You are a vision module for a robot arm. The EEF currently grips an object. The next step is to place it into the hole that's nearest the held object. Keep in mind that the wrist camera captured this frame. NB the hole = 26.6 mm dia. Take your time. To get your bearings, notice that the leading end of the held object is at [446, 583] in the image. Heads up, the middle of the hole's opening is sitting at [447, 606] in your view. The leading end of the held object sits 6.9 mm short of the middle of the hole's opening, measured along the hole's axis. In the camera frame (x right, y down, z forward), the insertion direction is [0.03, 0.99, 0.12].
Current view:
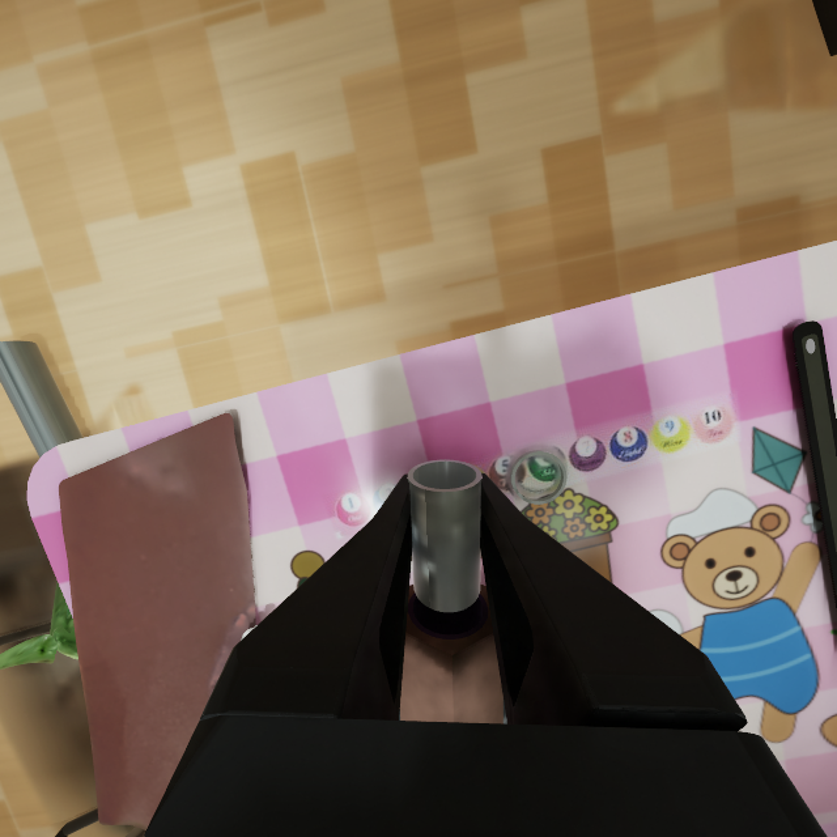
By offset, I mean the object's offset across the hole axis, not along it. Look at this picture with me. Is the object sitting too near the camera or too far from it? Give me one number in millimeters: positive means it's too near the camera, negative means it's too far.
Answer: -3.5 mm

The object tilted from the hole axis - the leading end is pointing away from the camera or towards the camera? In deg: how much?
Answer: 7.9° away

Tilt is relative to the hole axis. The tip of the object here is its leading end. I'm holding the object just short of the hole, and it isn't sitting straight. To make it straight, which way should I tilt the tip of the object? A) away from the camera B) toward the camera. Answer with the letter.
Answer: B

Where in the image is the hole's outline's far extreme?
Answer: [447, 583]

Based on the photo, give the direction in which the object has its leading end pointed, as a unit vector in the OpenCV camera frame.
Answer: [0.04, 0.97, 0.26]

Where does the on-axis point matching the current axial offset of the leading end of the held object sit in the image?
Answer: [447, 589]

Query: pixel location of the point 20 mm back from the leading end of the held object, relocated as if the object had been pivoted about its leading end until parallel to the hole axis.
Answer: [445, 535]

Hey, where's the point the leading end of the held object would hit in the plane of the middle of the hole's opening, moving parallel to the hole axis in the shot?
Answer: [447, 599]
